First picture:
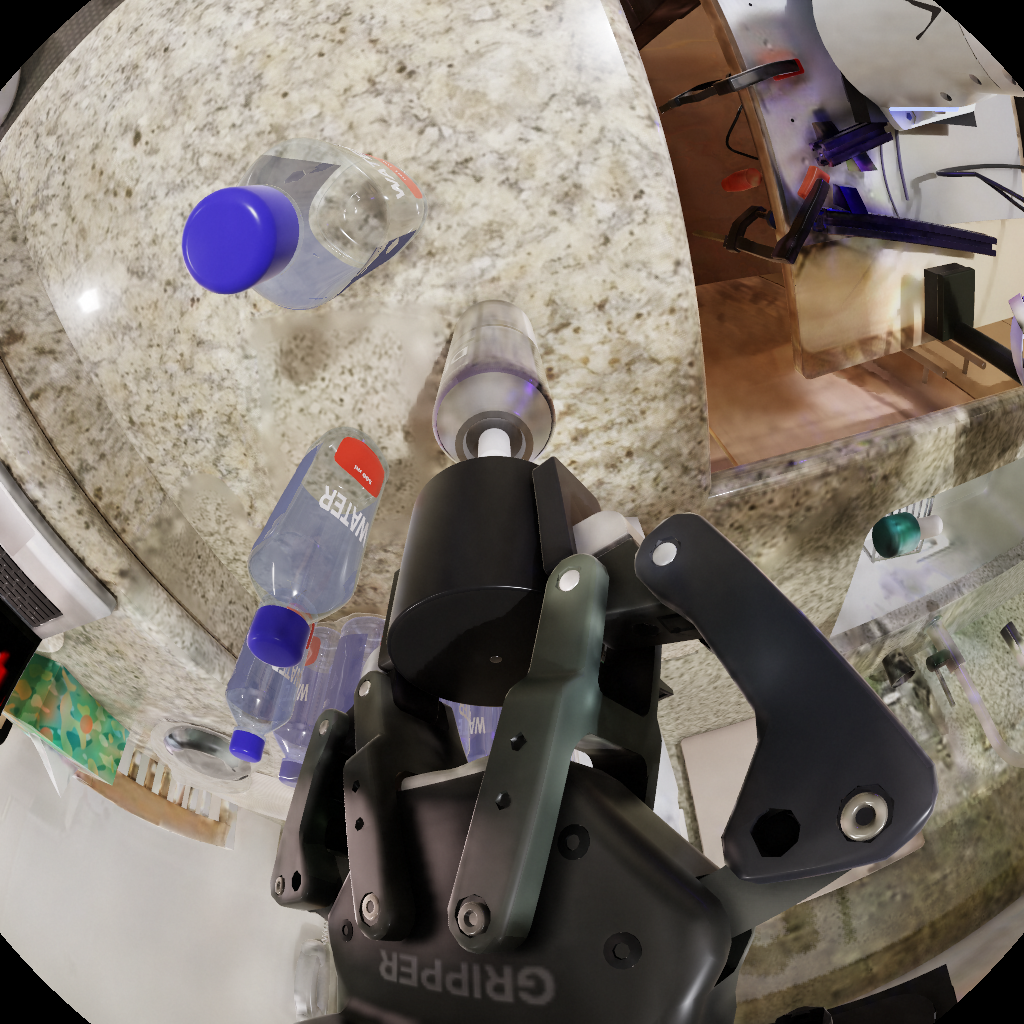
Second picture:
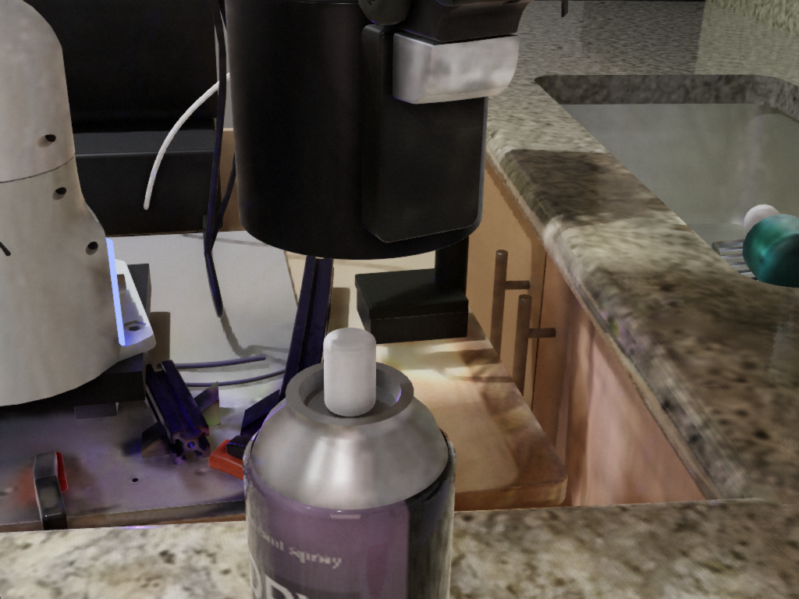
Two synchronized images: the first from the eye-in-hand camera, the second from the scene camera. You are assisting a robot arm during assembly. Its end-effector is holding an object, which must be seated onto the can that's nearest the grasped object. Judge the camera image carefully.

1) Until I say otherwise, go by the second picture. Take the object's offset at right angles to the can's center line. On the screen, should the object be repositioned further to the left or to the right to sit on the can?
It should be repositioned further to the left.
